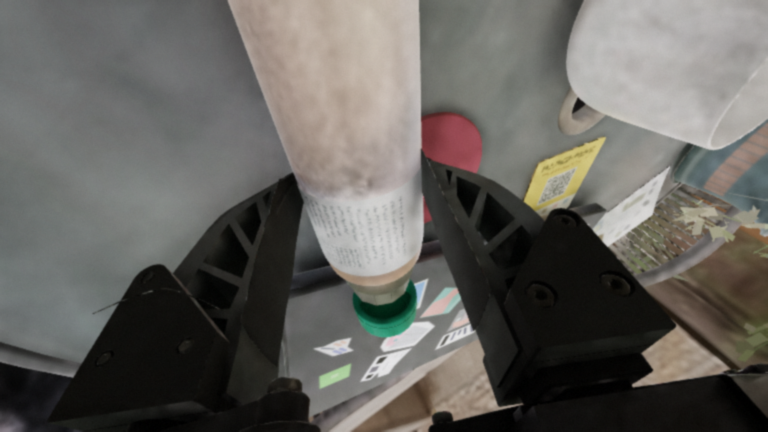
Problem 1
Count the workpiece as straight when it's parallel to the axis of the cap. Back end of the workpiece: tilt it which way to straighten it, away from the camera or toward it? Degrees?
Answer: Away from the camera, 3°
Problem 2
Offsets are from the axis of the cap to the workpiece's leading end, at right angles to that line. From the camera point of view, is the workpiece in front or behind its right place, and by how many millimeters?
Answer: Behind, 2.9 mm
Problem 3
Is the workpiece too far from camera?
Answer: Yes
